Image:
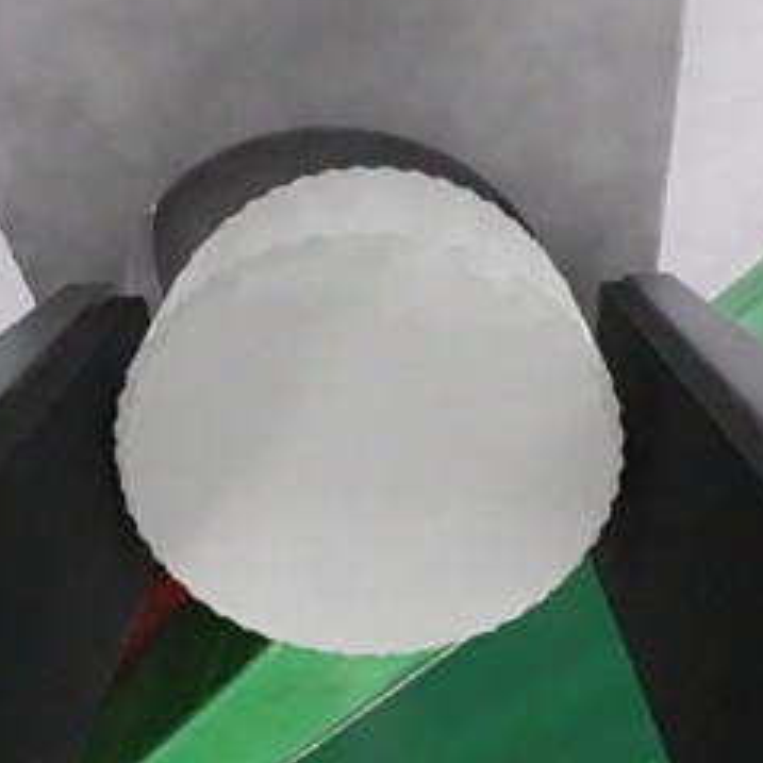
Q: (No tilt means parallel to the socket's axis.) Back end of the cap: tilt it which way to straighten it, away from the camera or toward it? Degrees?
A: Away from the camera, 11.7°

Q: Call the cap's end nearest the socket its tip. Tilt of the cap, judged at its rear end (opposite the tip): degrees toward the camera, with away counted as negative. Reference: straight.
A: 11.7°

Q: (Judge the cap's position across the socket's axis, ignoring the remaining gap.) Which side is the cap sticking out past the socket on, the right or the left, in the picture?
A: right

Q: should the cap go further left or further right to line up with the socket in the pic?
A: further left
